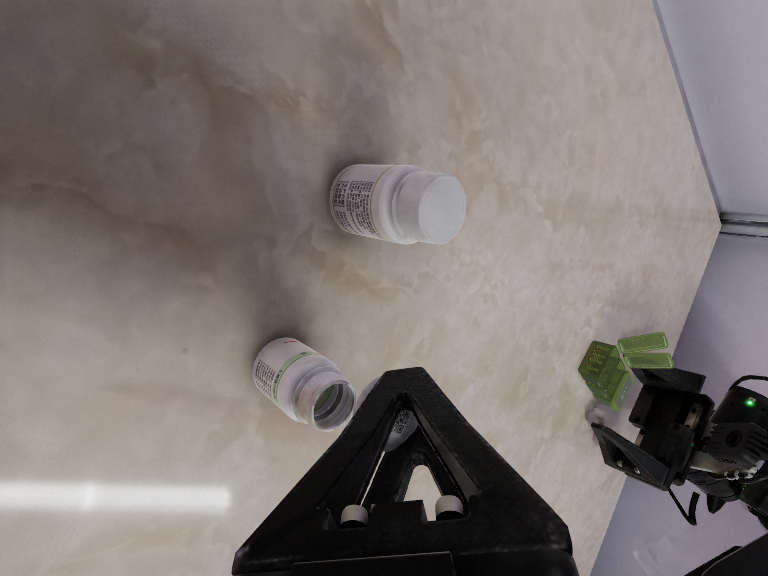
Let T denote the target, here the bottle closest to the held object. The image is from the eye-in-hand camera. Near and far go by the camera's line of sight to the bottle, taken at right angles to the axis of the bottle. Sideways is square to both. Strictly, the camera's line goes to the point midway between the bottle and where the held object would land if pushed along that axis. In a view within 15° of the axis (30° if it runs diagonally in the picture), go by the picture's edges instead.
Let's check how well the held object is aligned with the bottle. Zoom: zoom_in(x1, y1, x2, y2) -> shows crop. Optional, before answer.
zoom_in(280, 300, 450, 470)
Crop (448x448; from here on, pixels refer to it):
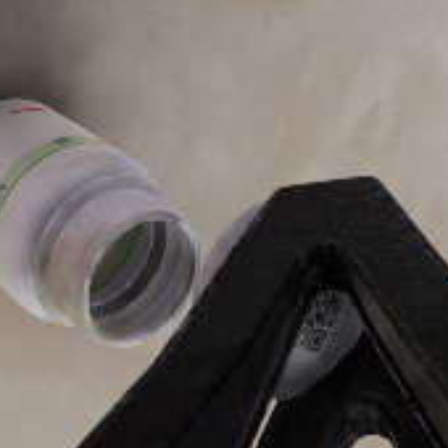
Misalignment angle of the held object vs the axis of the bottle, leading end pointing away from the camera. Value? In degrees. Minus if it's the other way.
-3.8
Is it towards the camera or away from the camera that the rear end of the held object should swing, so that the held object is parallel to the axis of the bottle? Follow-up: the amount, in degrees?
Towards, 3.8°
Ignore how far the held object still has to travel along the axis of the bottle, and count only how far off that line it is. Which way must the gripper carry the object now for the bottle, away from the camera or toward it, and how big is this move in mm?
Toward the camera, 1.1 mm.
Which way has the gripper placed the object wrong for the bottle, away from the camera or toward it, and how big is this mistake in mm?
Away from the camera, 1.1 mm.
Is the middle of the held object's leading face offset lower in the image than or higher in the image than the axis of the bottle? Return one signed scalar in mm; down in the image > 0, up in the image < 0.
-10.0
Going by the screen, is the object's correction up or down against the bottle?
The correction is down on the screen.
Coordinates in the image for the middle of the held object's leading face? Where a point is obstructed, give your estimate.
(260, 278)
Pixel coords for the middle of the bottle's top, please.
(143, 281)
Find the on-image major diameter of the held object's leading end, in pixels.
187 px
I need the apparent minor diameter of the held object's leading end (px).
112 px
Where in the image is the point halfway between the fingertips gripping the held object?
(349, 273)
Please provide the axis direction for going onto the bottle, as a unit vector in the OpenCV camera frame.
[-0.64, -0.22, 0.74]
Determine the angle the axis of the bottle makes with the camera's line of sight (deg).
44.0°
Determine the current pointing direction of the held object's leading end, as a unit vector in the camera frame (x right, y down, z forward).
[-0.67, -0.26, 0.70]
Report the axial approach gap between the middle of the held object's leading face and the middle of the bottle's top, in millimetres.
18.6 mm
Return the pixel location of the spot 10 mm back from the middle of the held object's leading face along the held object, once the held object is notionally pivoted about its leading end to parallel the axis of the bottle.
(306, 308)
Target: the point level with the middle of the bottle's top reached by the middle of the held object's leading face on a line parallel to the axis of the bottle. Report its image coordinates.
(185, 228)
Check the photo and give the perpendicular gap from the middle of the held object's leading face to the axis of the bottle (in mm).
10.1 mm
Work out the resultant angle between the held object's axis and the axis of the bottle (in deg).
3.8°
